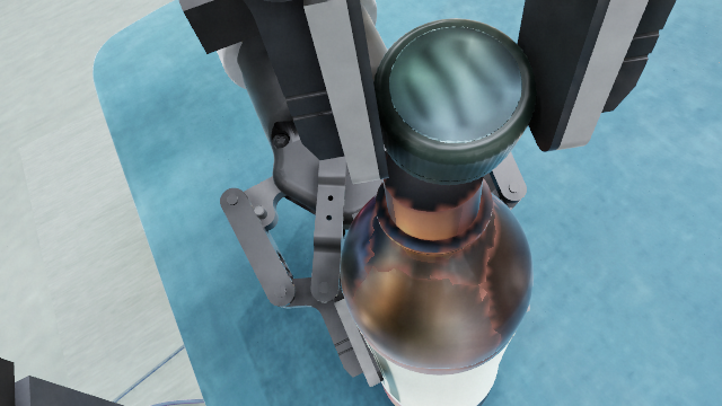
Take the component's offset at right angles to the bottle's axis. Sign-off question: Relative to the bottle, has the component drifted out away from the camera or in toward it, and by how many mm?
In toward the camera, 2.3 mm
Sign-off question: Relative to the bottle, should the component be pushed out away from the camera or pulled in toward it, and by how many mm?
Out away from the camera, 2.3 mm
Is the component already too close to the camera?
Yes
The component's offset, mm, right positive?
3.2 mm
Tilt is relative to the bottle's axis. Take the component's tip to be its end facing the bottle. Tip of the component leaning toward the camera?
No
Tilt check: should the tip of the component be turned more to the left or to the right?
right
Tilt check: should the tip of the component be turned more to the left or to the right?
right
